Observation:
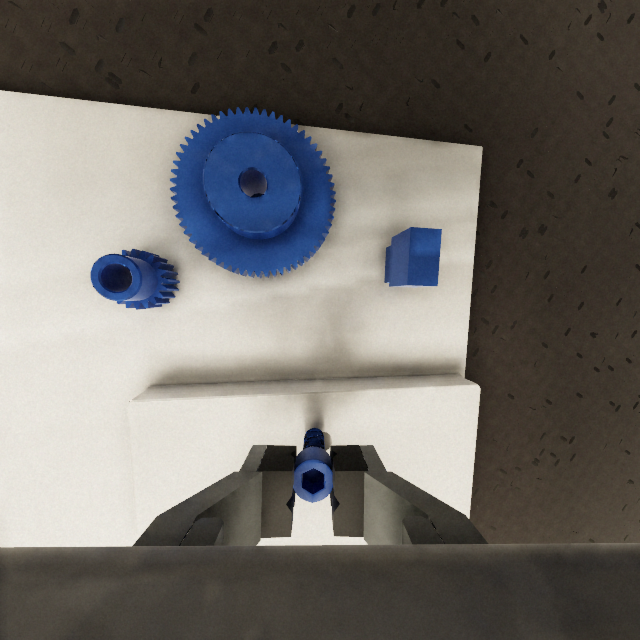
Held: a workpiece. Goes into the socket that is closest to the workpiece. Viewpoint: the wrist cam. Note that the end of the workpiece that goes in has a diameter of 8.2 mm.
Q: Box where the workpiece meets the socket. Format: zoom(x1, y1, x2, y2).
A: zoom(250, 400, 370, 520)
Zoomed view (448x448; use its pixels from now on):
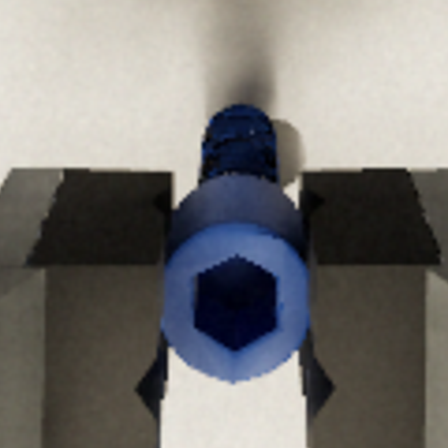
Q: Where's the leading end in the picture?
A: (239, 138)
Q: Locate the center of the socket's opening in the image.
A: (268, 157)
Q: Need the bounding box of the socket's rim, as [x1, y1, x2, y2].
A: [230, 120, 305, 193]
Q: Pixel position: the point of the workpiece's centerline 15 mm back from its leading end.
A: (237, 211)
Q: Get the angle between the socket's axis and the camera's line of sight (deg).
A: 34.2
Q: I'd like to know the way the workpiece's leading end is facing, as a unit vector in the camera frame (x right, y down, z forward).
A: [-0.01, 0.03, 1.00]
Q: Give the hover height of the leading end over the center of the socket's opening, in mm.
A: 2.1
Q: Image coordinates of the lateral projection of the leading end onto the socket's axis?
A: (271, 168)
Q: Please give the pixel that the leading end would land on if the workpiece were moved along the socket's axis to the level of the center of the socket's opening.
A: (237, 128)
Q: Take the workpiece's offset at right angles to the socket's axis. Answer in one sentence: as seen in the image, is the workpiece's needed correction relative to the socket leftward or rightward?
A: Its needed correction is rightward.
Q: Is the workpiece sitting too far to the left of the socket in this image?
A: Yes
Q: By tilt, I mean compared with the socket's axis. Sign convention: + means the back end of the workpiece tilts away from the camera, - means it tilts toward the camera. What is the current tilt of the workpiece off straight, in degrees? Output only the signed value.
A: -9.2
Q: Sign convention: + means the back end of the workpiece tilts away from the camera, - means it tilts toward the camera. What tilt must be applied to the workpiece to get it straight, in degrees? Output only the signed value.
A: +9.2
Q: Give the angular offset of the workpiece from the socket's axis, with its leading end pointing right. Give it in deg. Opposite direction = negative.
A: +5.7
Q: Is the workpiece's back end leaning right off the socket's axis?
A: no
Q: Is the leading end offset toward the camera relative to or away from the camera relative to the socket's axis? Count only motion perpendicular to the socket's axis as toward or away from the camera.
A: toward
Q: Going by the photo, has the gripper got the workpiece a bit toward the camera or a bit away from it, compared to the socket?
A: A bit toward the camera, 4.5 mm.
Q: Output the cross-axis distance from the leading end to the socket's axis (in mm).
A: 5.2
